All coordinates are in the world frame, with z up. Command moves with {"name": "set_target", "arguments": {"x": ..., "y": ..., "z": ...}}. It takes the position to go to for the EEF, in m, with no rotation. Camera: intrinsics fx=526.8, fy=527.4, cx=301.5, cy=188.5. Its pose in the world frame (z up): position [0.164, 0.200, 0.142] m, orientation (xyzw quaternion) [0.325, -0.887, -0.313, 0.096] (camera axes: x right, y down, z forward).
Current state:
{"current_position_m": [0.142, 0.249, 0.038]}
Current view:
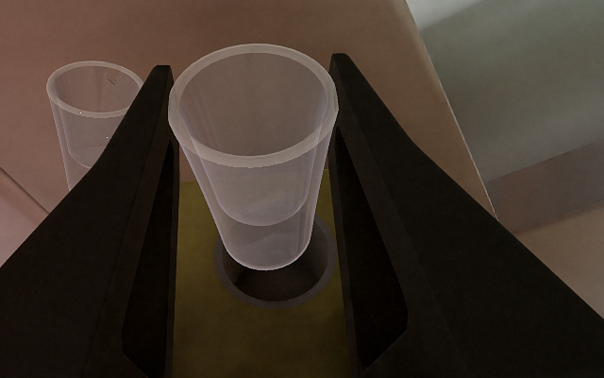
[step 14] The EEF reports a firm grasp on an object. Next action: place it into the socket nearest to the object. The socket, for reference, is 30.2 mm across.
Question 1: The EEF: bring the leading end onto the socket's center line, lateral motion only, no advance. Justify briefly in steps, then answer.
Now at [0.142, 0.249, 0.038]
Move by [-0.002, -0.001, 0.002]
x: 0.142 - 0.002 = 0.140
y: 0.249 - 0.001 = 0.248
z: 0.038 + 0.002 = 0.040
=> {"name": "set_target", "arguments": {"x": 0.140, "y": 0.248, "z": 0.040}}
